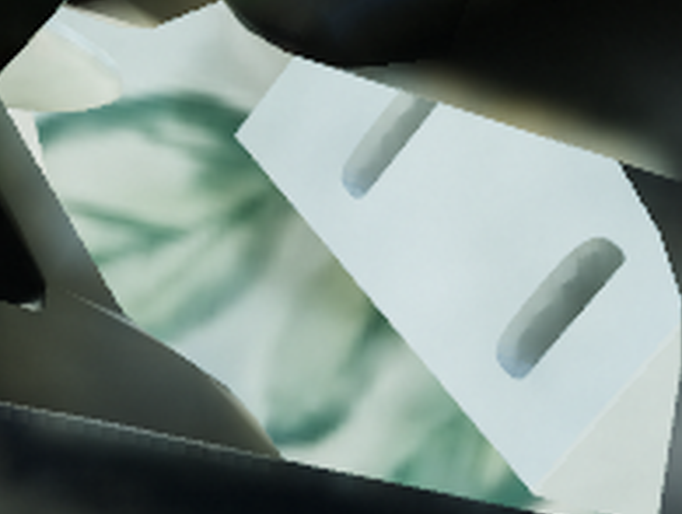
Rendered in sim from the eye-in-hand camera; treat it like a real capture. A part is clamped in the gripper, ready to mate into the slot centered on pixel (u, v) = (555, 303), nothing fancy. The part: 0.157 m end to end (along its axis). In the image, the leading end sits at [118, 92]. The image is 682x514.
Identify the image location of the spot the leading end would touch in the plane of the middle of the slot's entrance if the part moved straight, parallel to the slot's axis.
[490, 242]
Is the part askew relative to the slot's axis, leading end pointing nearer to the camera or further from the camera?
Nearer
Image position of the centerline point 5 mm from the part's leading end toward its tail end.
[62, 72]
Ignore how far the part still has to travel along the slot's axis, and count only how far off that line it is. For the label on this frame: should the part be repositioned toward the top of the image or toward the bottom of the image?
Bottom
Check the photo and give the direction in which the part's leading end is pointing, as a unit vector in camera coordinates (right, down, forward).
[0.88, 0.32, 0.35]
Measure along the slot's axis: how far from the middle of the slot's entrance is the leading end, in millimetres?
48 mm
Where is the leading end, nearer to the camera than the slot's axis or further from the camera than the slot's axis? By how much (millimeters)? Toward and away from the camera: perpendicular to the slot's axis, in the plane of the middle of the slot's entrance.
9 mm further
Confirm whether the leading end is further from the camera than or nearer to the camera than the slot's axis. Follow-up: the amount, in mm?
9 mm further
